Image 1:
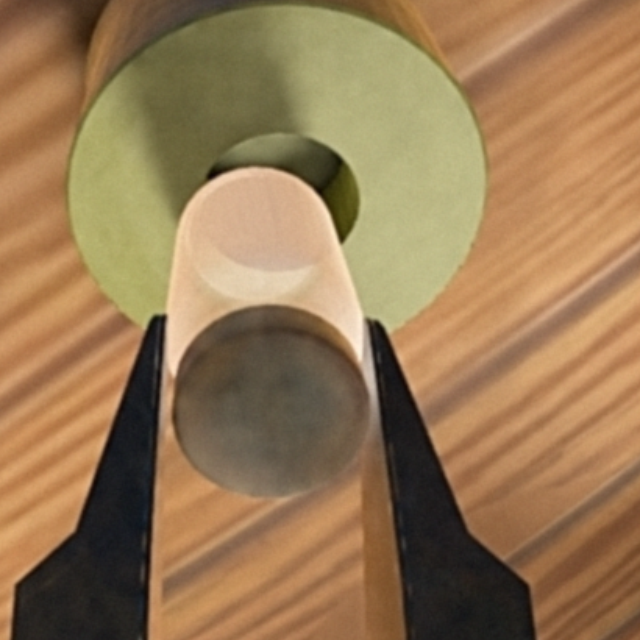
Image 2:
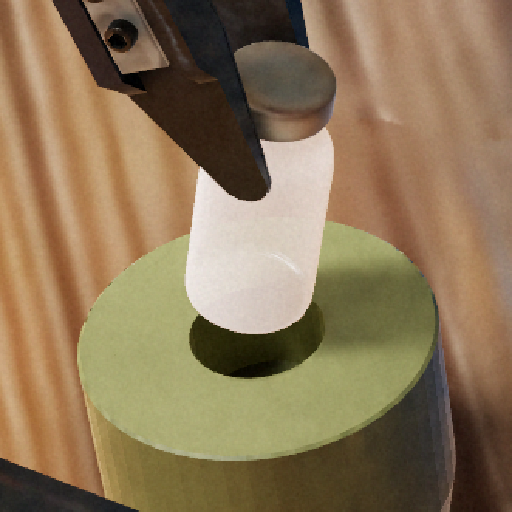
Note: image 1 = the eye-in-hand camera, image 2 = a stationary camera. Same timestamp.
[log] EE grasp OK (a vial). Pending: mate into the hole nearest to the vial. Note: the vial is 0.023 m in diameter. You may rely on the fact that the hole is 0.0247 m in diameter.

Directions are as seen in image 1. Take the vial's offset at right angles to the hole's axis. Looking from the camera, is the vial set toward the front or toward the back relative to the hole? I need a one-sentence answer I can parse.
It is set toward the back.
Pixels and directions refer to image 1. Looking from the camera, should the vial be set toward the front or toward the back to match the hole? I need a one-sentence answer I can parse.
It should be set toward the front.
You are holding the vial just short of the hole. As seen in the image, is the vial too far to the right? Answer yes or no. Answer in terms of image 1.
No
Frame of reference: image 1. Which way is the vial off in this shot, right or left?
It's off to the left.
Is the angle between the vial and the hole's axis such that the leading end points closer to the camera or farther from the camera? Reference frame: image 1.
farther
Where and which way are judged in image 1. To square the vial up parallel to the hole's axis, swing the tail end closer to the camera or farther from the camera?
farther
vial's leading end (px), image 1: [255, 239]
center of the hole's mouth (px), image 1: [279, 205]
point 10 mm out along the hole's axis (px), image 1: [283, 242]
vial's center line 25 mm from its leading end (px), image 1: [261, 308]
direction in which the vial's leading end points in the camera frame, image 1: [-0.09, -0.35, 0.93]
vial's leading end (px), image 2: [247, 292]
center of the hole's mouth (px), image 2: [257, 331]
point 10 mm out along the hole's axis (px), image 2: [250, 289]
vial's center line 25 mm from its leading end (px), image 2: [262, 191]
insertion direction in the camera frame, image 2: [0.13, 0.77, 0.63]
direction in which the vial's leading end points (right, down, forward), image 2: [-0.10, 0.73, 0.68]
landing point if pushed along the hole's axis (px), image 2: [251, 316]
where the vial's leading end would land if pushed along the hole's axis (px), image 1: [254, 218]
